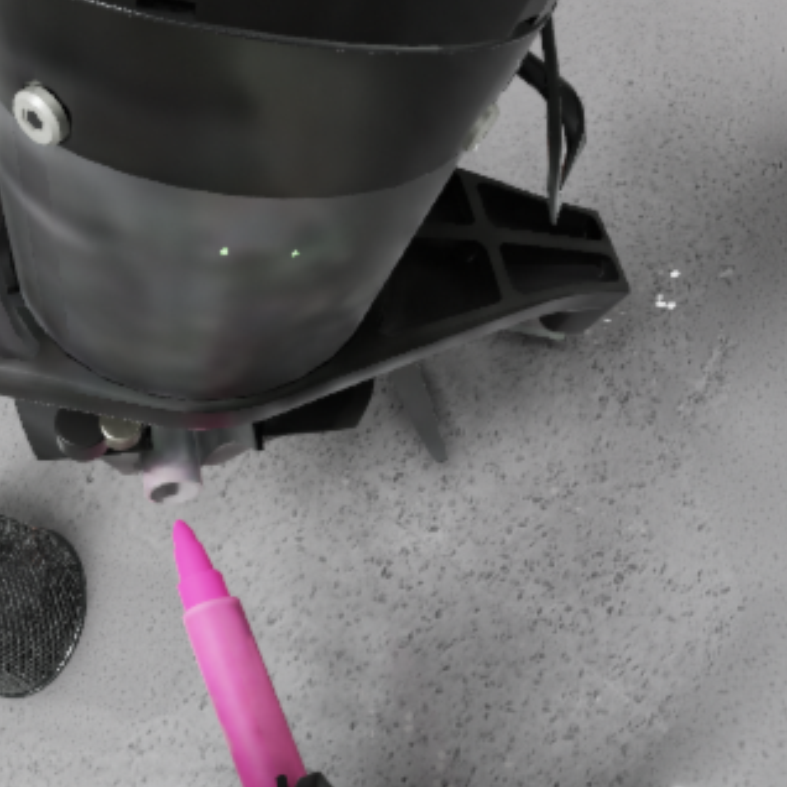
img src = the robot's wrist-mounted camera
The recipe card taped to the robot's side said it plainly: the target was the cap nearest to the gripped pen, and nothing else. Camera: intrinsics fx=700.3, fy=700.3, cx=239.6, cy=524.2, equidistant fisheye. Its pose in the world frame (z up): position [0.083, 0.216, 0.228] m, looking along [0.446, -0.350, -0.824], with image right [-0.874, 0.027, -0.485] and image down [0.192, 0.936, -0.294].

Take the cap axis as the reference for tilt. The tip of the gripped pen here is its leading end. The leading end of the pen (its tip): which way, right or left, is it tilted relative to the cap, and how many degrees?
Left, 11°
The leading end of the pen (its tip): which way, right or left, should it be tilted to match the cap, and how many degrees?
Right, 11°
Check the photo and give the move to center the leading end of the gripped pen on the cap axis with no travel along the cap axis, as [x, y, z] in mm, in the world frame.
[-1.9, -0.1, 3.5]
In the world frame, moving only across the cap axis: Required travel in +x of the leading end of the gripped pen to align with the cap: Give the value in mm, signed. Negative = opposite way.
-1.9
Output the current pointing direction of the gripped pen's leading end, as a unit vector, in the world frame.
[0.30, -0.95, 0.12]
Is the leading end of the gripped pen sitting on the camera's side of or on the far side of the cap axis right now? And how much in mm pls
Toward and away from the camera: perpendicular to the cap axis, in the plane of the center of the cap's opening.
far side, 4.0 mm
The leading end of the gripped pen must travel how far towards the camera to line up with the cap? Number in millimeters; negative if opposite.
4.0
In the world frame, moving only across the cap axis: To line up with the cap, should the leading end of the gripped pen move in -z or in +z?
+z
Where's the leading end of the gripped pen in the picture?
(177, 520)
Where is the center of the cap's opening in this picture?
(173, 493)
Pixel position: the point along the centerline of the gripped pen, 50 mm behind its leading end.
(244, 704)
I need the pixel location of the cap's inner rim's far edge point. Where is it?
(175, 503)
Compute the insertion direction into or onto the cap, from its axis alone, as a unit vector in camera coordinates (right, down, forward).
[-0.16, -0.92, 0.37]
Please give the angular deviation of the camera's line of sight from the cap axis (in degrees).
65 degrees
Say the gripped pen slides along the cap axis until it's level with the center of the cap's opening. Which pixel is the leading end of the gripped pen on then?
(175, 499)
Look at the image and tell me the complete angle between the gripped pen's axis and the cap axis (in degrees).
11 degrees
